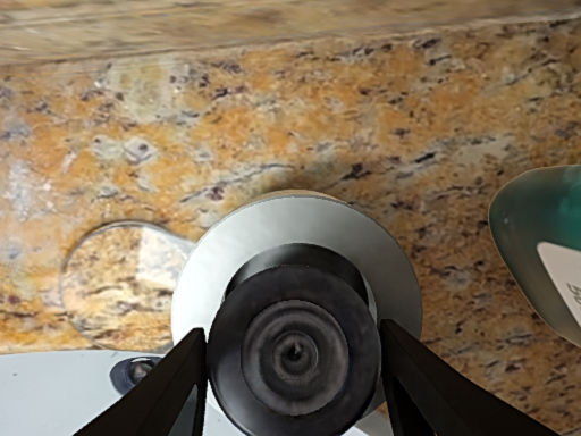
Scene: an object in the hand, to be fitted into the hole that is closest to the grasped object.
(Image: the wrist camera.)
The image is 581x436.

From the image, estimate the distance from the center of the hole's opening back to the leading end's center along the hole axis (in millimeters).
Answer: 12 mm

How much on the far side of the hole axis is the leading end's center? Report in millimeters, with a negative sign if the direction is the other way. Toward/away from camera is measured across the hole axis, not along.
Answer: 4

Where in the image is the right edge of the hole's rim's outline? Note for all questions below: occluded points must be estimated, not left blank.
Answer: (376, 313)

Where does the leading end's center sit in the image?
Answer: (293, 350)

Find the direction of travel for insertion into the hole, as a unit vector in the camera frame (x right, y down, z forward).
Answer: [-0.03, -0.12, 0.99]

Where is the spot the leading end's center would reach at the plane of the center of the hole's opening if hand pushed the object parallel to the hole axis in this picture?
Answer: (292, 333)

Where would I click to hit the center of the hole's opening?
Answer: (298, 321)

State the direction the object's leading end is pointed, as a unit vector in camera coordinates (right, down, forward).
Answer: [0.00, 0.26, 0.97]

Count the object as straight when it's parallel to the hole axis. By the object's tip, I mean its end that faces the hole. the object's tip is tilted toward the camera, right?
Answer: no

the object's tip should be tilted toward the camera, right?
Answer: yes

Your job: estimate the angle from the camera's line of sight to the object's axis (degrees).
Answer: 4 degrees

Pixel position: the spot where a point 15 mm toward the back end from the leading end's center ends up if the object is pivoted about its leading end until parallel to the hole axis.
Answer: (295, 377)
